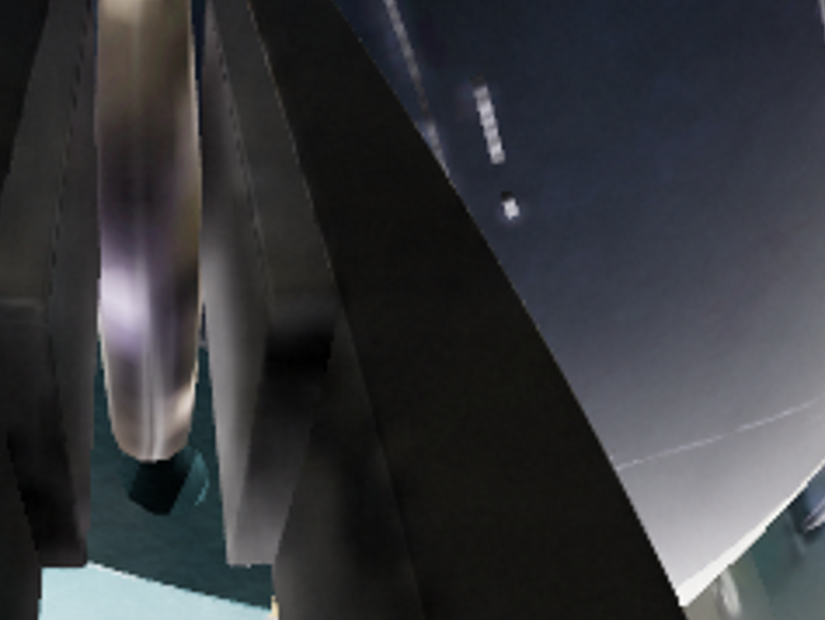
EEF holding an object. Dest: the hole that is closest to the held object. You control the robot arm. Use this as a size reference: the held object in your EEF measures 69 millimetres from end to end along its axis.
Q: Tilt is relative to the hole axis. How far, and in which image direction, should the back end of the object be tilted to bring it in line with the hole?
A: 9° to the right
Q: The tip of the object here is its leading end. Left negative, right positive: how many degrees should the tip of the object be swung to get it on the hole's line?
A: -9°
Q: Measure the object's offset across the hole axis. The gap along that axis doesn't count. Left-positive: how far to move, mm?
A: -4.1 mm
